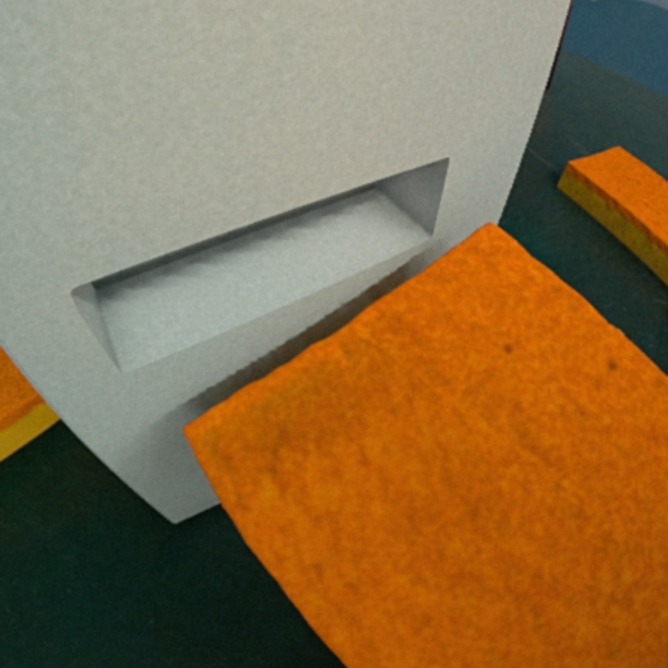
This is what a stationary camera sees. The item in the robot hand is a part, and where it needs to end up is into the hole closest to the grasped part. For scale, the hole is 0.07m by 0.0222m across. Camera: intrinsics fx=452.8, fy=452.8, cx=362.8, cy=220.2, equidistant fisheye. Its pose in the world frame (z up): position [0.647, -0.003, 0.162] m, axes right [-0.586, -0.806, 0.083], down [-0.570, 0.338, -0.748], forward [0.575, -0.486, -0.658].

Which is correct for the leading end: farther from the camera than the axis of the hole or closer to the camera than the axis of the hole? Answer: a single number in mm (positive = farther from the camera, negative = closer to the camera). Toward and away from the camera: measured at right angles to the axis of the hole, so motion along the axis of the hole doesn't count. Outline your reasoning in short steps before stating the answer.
Leading end at (355, 336), hole at (293, 260)
Gap along the axis ≈ 10.1 mm
Pushed straight in, it lands at (325, 300)
Its miss has a component of 51.4 px farther from the camera
Scale that way ≈ 3.06 px/mm
Offset = 51.4 / 3.06 = 16.8 mm
Answer: 16.8

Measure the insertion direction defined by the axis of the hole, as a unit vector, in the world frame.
[1.00, 0.00, 0.00]

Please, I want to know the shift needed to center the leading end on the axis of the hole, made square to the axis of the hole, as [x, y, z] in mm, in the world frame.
[0.0, 6.9, 15.3]

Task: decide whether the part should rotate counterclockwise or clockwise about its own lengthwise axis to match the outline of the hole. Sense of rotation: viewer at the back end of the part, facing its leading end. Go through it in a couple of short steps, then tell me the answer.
Across its leading end, its midline runs from (199, 435) to (482, 246)
Matched to the hole, that would run from (188, 423) to (474, 266)
So it's rolled about 11° counterclockwise
Answer: Clockwise

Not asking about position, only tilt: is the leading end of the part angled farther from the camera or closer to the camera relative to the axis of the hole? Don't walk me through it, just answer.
Closer

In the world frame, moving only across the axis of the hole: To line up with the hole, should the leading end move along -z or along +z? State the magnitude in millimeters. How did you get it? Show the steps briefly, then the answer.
Move right ≈ 0.0 mm, along [0.00, -0.91, 0.41]
Move farther from the camera ≈ -16.8 mm, along [0.00, -0.41, -0.91]
z: 0.0 × 0.41 + -16.8 × -0.91 = 15.3 mm
Answer: 15.3 mm +z

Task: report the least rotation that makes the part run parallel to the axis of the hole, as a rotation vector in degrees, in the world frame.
[0, 3, -1]

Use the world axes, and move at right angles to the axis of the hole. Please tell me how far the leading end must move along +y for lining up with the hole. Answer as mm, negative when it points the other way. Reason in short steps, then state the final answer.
Move right ≈ 0.0 mm, along [0.00, -0.91, 0.41]
Move farther from the camera ≈ -16.8 mm, along [0.00, -0.41, -0.91]
y: 0.0 × -0.91 + -16.8 × -0.41 = 6.9 mm
Answer: 6.9

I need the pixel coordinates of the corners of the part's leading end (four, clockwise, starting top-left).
(176, 418), (491, 215), (473, 273), (216, 448)

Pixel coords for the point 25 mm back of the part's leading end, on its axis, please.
(444, 438)

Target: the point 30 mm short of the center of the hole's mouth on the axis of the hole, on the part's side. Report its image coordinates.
(407, 397)

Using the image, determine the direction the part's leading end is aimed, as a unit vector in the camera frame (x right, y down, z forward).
[-0.60, -0.60, 0.53]

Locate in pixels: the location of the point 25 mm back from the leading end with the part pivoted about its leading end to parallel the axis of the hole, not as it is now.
(443, 438)
